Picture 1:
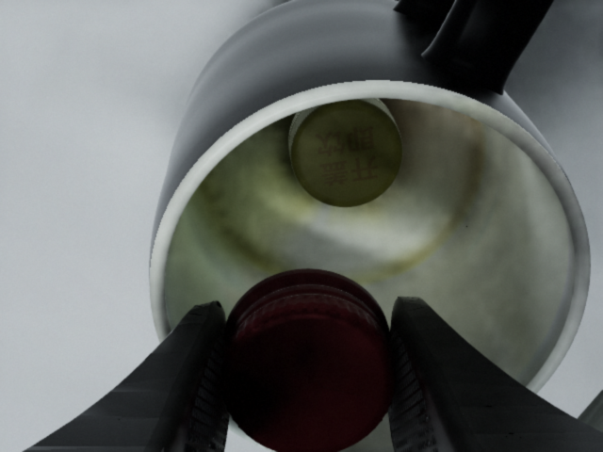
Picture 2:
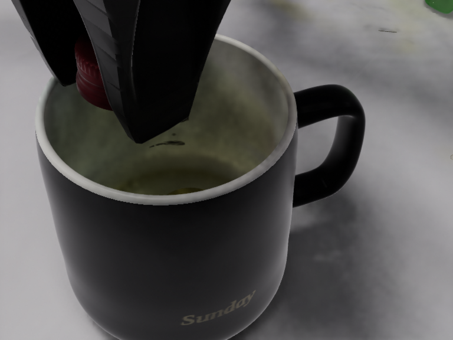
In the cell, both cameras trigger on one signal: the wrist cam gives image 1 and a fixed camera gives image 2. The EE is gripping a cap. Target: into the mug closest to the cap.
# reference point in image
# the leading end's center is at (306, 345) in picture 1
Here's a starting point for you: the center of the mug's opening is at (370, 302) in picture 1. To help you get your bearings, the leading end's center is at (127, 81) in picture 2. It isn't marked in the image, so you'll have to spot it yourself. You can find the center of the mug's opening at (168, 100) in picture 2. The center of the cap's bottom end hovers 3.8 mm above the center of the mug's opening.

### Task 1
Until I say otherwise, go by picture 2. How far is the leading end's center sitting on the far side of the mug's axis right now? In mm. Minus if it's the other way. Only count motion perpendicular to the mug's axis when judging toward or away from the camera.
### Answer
+6.2
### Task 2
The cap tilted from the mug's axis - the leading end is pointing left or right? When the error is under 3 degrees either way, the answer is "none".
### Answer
Left
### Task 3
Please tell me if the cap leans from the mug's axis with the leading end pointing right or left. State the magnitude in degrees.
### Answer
Left, 5 degrees
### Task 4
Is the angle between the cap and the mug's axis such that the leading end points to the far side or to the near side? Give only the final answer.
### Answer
Near side
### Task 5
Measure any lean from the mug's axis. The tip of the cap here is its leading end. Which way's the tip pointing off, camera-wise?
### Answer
Toward the camera.
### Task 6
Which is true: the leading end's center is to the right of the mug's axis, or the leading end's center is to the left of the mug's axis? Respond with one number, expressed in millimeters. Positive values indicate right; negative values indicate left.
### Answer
-12.1
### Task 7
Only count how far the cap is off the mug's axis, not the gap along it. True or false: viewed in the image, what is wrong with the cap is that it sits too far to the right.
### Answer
False
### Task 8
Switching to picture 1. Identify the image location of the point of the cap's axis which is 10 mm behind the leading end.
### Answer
(308, 375)
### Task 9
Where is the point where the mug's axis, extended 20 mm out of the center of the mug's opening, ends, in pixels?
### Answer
(384, 368)
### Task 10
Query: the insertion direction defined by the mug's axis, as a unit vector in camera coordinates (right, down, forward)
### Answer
[-0.01, -0.42, 0.91]
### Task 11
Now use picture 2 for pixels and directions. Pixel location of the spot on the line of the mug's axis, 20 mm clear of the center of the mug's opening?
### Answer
(164, 45)
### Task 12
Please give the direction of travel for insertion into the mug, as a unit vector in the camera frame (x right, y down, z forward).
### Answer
[-0.03, 0.67, 0.74]
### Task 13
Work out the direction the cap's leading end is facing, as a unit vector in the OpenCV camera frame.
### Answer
[-0.10, 0.70, 0.70]
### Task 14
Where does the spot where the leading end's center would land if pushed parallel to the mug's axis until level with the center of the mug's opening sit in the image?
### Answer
(128, 90)
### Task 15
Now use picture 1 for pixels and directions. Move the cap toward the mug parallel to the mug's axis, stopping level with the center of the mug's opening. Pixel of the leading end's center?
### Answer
(306, 334)
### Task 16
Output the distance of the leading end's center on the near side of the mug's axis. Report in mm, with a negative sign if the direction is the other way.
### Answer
-5.3
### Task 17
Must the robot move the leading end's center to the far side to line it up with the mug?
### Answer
No
